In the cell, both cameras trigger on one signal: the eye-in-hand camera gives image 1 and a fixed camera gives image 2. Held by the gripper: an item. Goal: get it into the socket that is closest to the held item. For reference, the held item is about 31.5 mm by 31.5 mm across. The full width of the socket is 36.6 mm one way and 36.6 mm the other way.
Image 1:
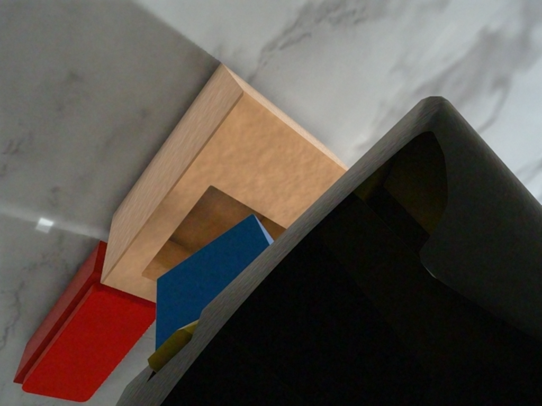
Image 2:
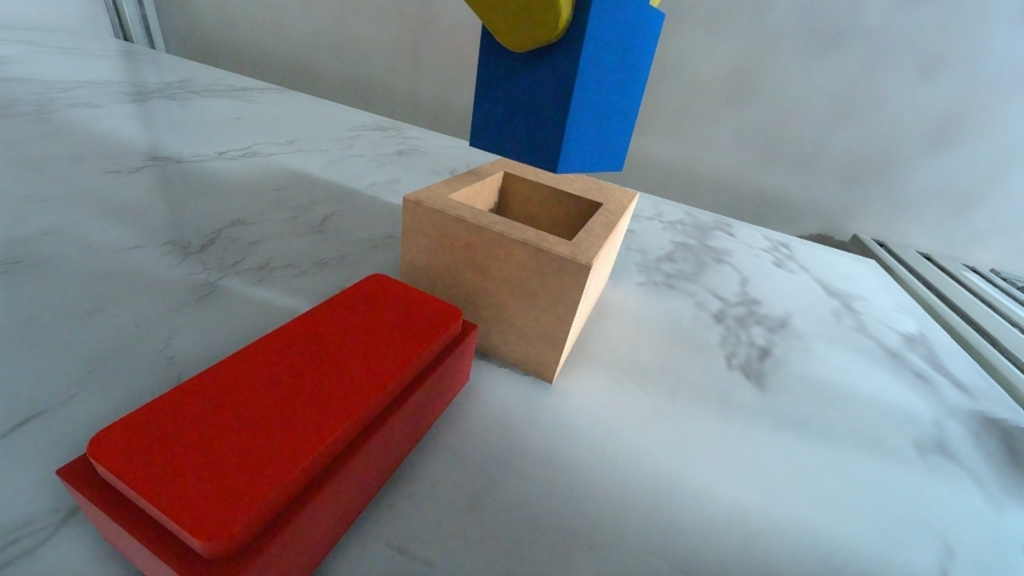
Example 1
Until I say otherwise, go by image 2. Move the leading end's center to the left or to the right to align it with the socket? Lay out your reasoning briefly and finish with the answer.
Leading end at (546, 159), socket at (531, 200)
Gap along the axis ≈ 12.5 mm
Pushed straight in, it lands at (537, 201)
Its miss has a component of 5.5 px to the right
Scale that way ≈ 3.35 px/mm
Offset = 5.5 / 3.35 = 1.6 mm
Final answer: left
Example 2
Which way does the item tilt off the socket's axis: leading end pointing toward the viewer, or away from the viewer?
toward
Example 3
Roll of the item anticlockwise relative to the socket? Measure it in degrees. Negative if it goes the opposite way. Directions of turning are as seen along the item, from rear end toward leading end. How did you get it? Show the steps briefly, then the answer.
Across its leading end, its midline runs from (507, 147) to (593, 173)
Matched to the socket, that would run from (496, 147) to (601, 171)
So it's rolled about 20° clockwise
Final answer: -20
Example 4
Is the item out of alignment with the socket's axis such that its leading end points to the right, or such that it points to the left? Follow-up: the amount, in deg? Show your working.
Leading end at (546, 159)
30 mm back along its center line: (570, 35)
If it were straight, that would be at (575, 35)
The difference has a component of 4.5 px to the left
At about 4.08 px/mm, that's 4.5 / 4.08 = 1.1 mm
Its rear end leans asin(1.1 / 30) = 2° that way, so its leading end points to the right
Final answer: 2° right
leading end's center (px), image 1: (236, 282)
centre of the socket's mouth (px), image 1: (224, 256)
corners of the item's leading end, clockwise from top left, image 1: (155, 279), (253, 212), (306, 285), (222, 343)
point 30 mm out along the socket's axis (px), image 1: (242, 330)
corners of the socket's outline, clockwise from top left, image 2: (446, 196), (503, 170), (604, 203), (570, 241)
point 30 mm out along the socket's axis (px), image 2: (556, 90)
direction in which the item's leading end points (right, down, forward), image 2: [-0.16, 0.88, 0.44]
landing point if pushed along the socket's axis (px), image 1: (229, 255)
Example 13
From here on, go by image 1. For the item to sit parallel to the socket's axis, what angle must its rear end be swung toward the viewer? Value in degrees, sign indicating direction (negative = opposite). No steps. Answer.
-6
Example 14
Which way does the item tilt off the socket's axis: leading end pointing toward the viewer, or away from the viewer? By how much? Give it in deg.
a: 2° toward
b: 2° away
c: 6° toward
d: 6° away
d
